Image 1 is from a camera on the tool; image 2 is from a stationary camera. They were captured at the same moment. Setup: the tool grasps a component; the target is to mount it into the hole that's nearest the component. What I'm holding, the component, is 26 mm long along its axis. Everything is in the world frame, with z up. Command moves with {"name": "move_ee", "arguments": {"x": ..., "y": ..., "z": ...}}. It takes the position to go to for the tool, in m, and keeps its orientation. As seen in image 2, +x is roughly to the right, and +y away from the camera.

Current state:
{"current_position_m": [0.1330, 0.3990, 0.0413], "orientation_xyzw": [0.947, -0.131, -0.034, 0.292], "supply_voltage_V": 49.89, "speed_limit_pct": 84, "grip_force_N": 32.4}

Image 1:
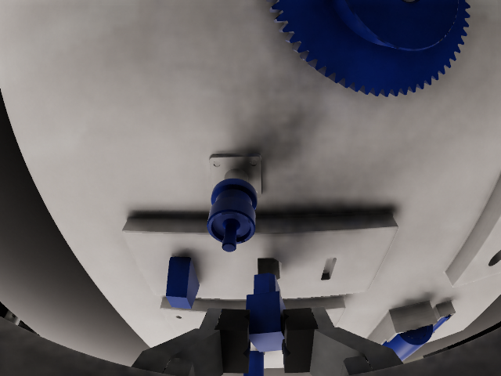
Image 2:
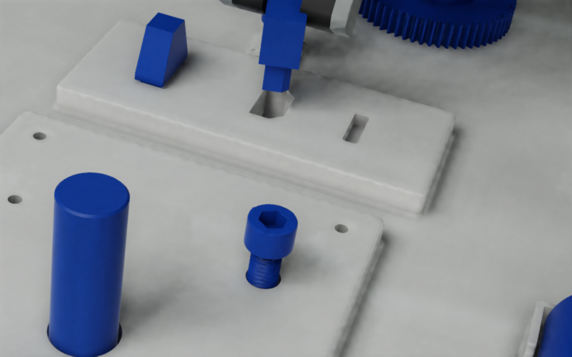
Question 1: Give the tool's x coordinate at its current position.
0.1330 m
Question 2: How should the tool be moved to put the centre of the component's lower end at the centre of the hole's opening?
{"name": "move_ee", "arguments": {"x": 0.1328, "y": 0.3975, "z": 0.0333}}
